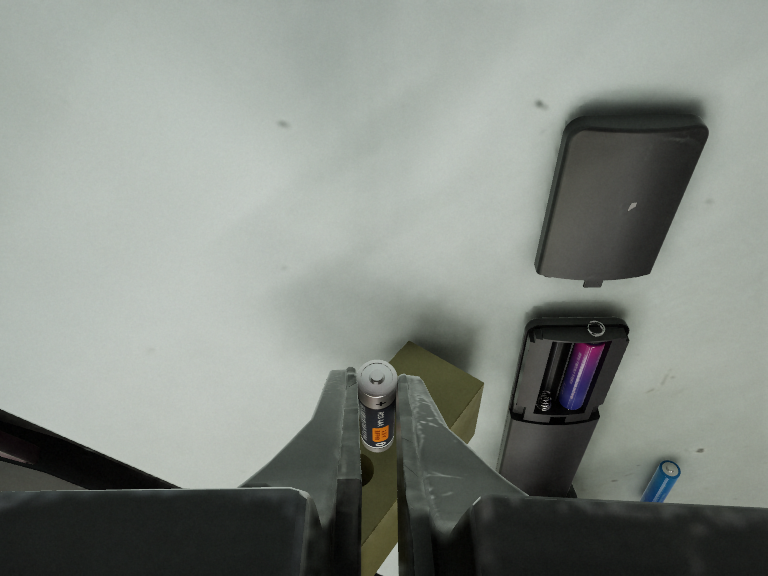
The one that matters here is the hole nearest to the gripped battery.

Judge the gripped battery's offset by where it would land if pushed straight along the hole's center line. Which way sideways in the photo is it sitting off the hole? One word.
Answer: right

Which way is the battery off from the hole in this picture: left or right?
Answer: right

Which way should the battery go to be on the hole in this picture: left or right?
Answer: left

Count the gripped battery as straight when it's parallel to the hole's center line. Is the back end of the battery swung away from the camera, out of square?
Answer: No

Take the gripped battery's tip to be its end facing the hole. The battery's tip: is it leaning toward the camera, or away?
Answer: away

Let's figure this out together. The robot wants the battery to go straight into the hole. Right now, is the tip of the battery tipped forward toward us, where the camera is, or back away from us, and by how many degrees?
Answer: Back away from us, 11 degrees.
